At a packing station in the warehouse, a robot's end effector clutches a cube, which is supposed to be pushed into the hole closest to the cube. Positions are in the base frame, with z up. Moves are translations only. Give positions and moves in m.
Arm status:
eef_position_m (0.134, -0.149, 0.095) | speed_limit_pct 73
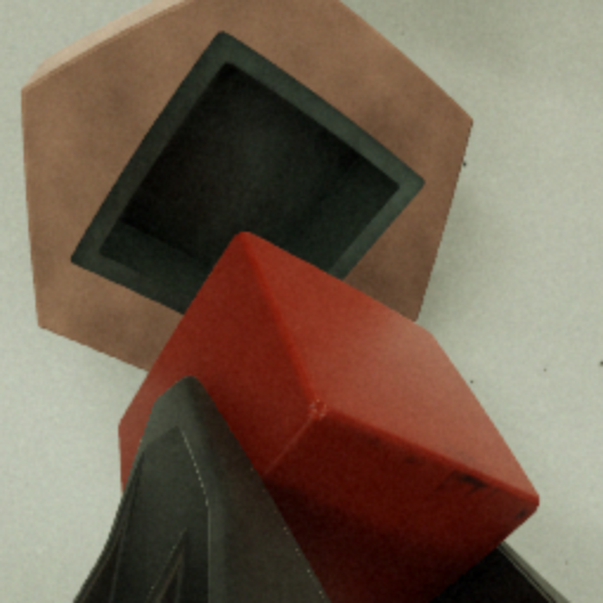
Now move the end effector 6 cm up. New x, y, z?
(0.134, -0.149, 0.155)
